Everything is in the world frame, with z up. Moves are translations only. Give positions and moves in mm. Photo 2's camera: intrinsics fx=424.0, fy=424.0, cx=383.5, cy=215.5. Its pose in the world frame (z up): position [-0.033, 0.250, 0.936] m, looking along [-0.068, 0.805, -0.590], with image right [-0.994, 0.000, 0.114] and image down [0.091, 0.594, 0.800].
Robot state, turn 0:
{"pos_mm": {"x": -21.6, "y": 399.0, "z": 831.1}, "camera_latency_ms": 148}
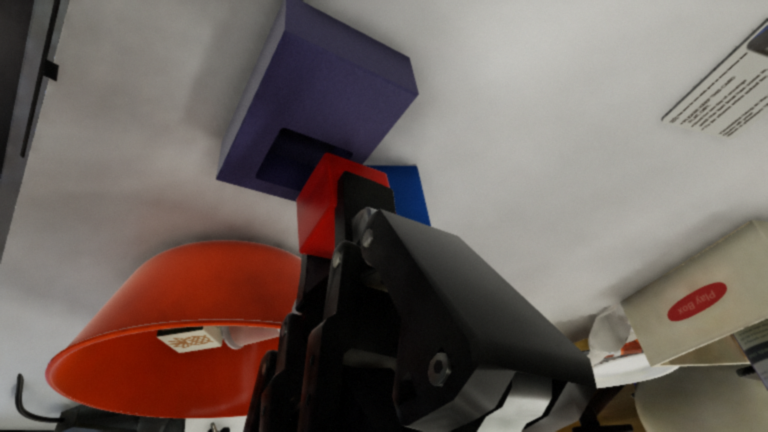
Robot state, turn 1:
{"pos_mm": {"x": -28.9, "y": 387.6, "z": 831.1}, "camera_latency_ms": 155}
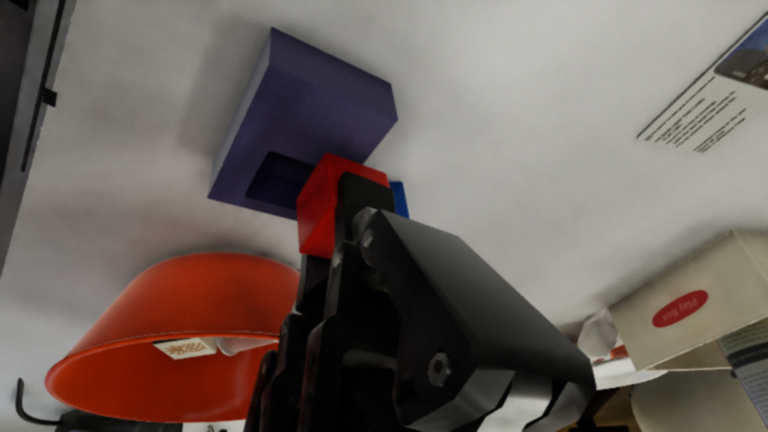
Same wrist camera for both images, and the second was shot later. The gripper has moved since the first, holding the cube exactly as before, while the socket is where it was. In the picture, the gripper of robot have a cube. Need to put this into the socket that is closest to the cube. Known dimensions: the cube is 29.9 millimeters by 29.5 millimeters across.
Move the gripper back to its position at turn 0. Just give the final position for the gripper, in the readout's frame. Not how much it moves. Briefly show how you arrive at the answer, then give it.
Now at {"x": -28.9, "y": 387.6, "z": 831.1}
Move by {"x": 7.3, "y": 11.4, "z": 0.0}
x: -28.9 + 7.3 = -21.6
y: 387.6 + 11.4 = 399.0
z: 831.1 + 0.0 = 831.1
=> {"x": -21.6, "y": 399.0, "z": 831.1}

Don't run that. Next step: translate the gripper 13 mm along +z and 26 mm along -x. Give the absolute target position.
{"x": -54.9, "y": 387.6, "z": 844.1}

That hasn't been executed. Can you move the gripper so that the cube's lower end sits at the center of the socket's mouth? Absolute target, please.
{"x": -7.2, "y": 389.0, "z": 826.8}
